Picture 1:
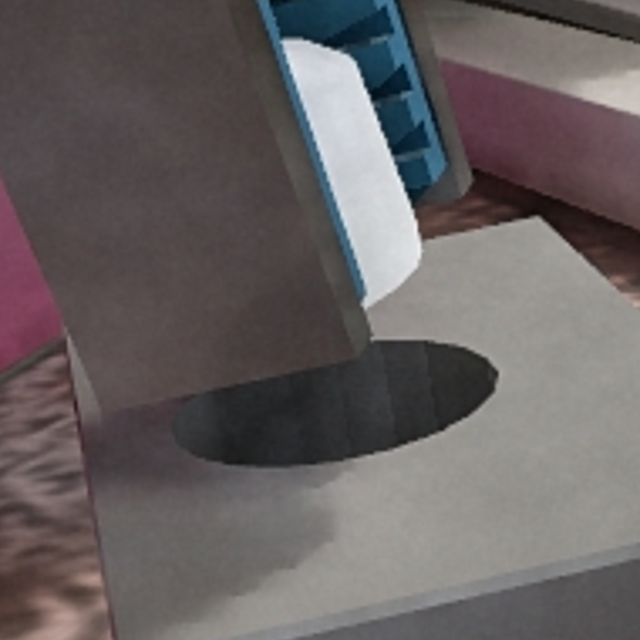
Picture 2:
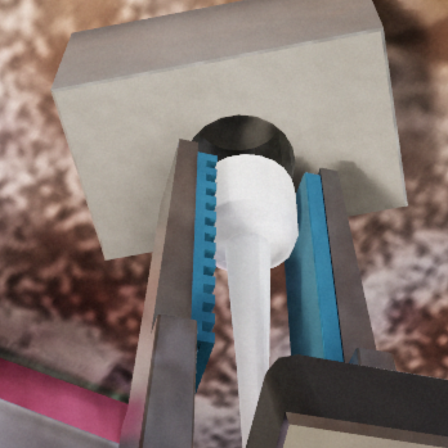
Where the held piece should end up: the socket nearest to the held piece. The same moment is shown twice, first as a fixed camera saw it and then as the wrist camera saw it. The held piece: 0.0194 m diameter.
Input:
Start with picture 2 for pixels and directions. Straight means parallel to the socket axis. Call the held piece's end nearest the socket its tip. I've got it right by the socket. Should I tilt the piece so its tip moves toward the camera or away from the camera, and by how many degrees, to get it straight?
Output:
Tip away from the camera, 10°
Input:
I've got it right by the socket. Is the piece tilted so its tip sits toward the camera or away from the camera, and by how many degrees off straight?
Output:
Tip toward the camera, 10°
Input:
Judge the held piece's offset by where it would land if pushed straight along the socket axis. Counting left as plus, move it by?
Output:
0.8 mm
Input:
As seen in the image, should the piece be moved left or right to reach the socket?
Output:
Left
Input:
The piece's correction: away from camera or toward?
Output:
Toward the camera.
